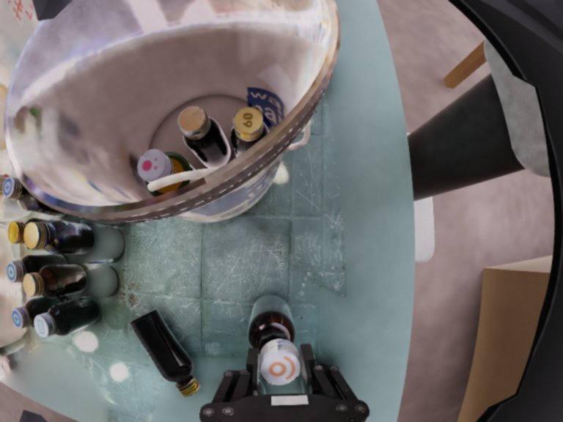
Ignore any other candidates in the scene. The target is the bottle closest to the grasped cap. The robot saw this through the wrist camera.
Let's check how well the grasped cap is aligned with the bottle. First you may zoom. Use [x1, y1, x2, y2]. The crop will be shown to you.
[250, 320, 350, 420]
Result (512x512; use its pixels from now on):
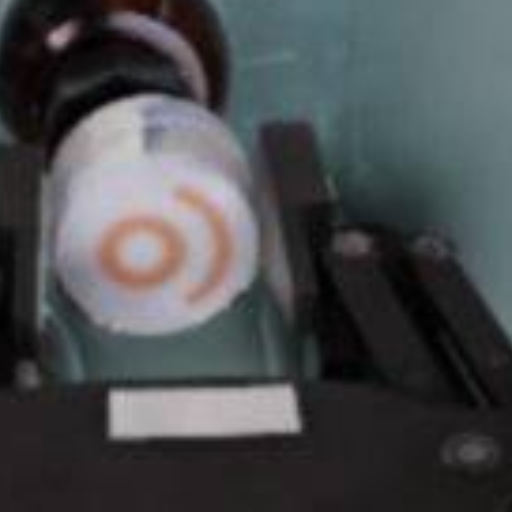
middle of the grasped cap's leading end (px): [147, 189]
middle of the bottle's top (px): [125, 149]
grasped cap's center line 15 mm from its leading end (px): [153, 232]
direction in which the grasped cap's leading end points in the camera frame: [-0.06, 0.11, 0.99]
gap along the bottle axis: 12.6 mm
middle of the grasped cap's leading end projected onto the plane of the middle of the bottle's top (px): [143, 157]
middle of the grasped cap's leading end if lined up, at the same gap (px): [128, 181]
